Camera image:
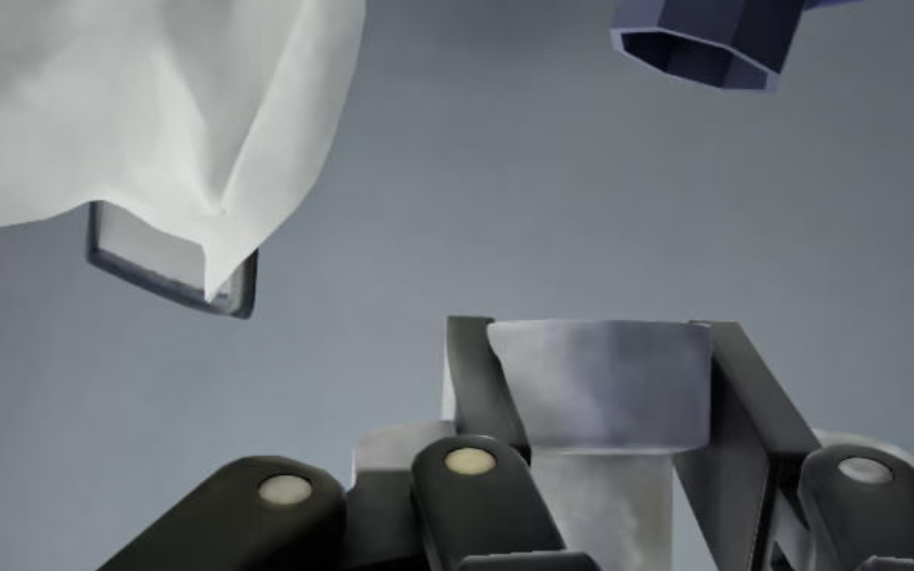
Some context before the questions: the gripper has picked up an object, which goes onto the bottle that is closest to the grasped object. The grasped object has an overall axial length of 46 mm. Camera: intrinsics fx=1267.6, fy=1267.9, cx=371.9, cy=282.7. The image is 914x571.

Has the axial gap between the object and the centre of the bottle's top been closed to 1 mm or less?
no

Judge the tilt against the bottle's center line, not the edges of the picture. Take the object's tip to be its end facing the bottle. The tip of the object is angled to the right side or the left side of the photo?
It is angled to the left side.

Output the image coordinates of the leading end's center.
x=598, y=325

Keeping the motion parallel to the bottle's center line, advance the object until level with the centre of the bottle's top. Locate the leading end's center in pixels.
x=689, y=66

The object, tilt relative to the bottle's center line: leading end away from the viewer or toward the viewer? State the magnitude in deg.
0°

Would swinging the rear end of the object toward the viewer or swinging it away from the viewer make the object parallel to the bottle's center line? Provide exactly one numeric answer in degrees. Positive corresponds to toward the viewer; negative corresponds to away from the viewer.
0

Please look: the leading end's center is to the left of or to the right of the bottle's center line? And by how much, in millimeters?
0 mm

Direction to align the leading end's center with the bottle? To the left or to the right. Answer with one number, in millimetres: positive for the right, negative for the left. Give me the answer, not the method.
0

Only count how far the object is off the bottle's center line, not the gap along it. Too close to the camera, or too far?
Too far.

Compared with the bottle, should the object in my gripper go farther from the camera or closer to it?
It should go closer to the camera.

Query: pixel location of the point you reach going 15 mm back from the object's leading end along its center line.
x=598, y=442

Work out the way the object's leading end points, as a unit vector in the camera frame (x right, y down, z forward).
[0.02, -1.00, 0.08]

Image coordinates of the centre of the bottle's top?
x=693, y=61

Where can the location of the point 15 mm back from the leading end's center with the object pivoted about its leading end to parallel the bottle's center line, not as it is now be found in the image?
x=559, y=435

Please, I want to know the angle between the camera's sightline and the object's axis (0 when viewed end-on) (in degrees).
87

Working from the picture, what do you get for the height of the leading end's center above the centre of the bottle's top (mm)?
36
